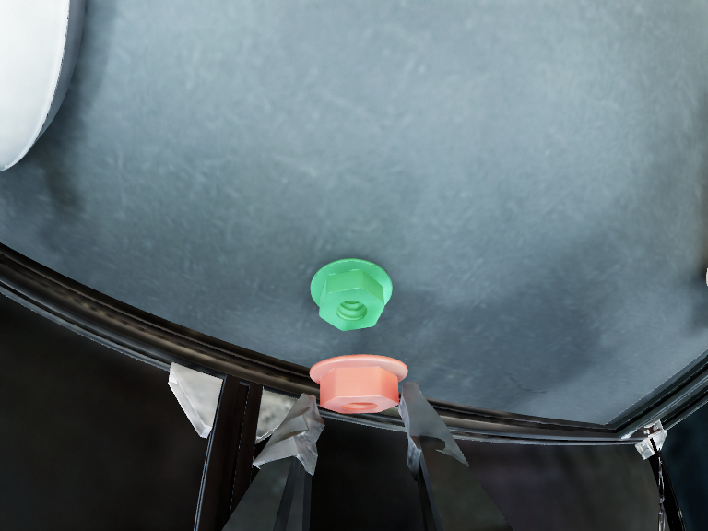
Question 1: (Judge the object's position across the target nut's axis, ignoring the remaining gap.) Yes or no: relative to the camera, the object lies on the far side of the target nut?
Yes

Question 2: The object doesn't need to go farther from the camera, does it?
No, it doesn't.

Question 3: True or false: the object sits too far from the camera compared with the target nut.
True

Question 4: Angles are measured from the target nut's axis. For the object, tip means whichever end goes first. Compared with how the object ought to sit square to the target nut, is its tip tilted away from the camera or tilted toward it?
Toward it

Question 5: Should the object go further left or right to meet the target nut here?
left

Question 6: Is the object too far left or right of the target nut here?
right

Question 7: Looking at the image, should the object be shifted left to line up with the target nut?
Yes
